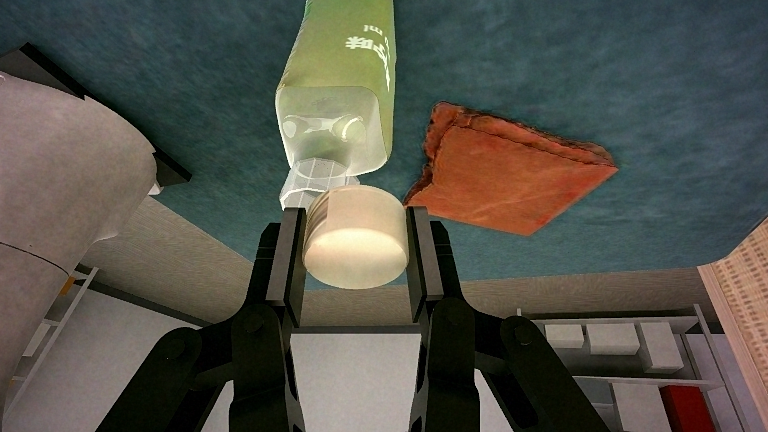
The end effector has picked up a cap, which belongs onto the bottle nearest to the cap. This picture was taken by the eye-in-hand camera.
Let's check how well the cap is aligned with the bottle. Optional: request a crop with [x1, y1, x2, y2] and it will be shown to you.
[220, 90, 510, 380]
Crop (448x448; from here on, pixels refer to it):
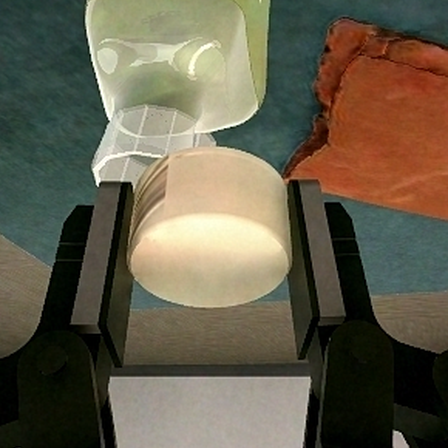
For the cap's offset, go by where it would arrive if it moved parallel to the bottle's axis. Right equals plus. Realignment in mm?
-16.5 mm
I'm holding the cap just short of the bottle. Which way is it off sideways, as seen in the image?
Right.
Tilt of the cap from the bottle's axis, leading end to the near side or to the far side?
Far side
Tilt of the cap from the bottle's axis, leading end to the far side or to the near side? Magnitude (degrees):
11° to the far side
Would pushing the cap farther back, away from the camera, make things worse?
No
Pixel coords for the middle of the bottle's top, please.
(151, 186)
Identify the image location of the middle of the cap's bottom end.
(211, 202)
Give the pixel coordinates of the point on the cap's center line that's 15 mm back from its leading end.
(210, 250)
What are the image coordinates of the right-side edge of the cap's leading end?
(284, 211)
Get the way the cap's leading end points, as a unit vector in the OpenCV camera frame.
[-0.04, -0.75, 0.66]
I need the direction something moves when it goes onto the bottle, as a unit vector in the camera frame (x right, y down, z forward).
[0.10, -0.84, 0.53]
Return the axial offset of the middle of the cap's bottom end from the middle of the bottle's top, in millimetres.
10.1
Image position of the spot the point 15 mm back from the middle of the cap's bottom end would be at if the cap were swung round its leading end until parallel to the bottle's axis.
(202, 255)
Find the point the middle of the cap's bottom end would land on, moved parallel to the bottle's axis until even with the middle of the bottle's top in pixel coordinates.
(217, 169)
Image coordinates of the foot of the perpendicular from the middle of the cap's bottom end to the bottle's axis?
(144, 217)
